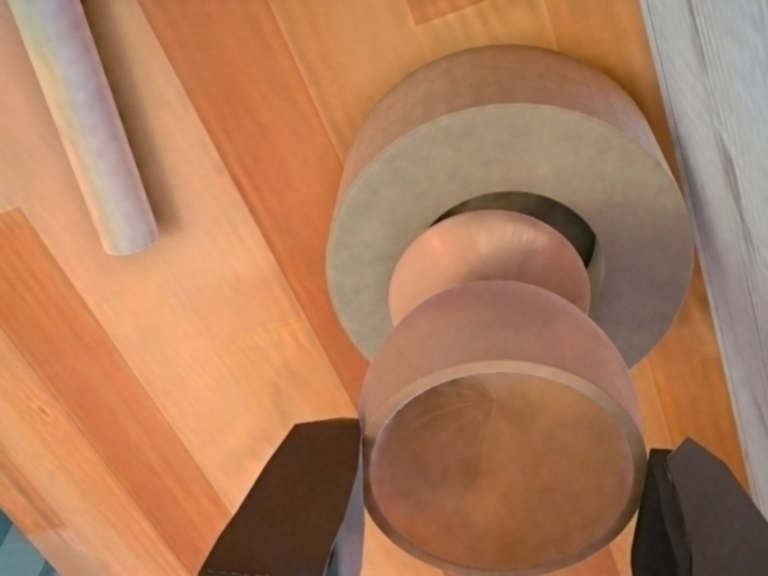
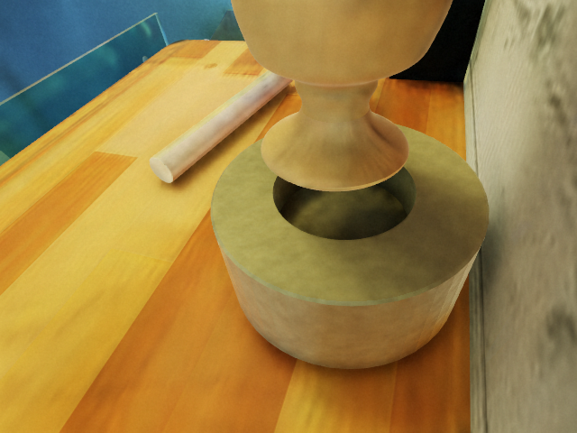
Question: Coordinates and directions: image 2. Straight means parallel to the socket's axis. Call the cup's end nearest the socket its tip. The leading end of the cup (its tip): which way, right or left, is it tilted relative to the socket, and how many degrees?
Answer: Left, 1.8°
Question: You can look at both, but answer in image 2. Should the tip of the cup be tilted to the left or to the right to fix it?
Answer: The tip should be tilted to the right.
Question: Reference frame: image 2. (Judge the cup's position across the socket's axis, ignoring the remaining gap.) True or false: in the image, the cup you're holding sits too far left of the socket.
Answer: True
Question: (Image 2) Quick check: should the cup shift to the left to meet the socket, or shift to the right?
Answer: It should shift to the right.
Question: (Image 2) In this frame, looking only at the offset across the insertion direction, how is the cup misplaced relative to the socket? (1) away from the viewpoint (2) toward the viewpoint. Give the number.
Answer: 1
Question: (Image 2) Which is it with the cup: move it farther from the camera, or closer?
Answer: Move it closer to the camera, 4.1 mm.
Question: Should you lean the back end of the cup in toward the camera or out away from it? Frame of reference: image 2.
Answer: toward
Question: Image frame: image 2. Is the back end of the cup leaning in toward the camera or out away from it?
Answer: away
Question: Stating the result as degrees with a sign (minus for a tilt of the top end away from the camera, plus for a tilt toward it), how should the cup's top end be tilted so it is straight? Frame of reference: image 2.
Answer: +3.4°
